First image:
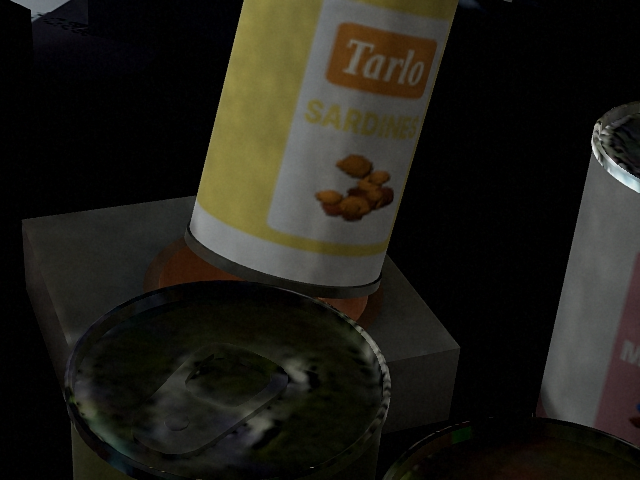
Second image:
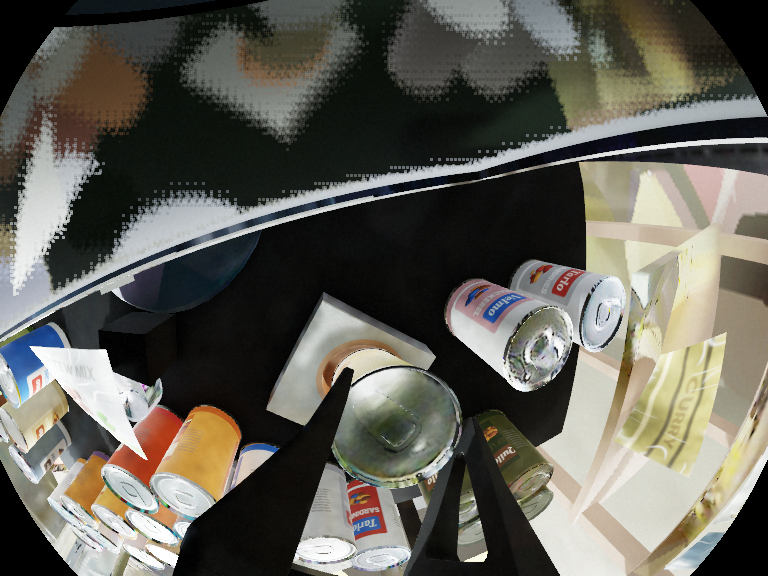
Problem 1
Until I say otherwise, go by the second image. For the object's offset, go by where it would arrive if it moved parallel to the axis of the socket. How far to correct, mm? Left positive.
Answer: 4.8 mm

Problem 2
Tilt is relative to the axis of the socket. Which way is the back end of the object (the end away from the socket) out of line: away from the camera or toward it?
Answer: Toward it

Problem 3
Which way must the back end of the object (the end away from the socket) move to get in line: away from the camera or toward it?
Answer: Away from the camera

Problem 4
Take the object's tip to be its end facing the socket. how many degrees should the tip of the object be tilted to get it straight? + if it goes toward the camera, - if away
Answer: +19°
